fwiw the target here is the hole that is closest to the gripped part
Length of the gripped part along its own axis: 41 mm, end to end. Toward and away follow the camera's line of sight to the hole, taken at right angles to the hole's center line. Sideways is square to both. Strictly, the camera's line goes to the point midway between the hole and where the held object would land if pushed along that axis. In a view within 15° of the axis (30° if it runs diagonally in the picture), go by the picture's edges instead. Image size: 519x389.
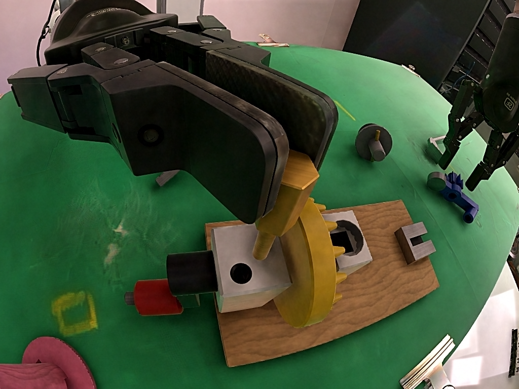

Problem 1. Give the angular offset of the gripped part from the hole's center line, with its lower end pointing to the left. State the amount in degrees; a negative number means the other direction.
-3

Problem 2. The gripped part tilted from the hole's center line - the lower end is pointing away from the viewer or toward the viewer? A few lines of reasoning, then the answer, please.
If it were straight, the gripped part would be seen about 22° from end-on
It's seen about 25° from end-on
Its rear end leans 25 - 22 = 3° away from the viewer, so its lower end points toward the viewer
=> toward

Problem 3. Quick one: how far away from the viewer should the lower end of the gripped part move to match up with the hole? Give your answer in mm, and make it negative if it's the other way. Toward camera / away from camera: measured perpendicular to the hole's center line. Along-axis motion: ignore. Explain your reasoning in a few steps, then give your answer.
Lower end at (259, 254), hole at (241, 273)
Gap along the axis ≈ 10.3 mm
Pushed straight in, it lands at (254, 263)
Its miss has a component of 14.7 px away from the viewer
Scale that way ≈ 2.57 px/mm
Offset = 14.7 / 2.57 = 5.7 mm
=> -5.7
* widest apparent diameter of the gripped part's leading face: 15 px
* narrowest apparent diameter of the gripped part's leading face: 14 px
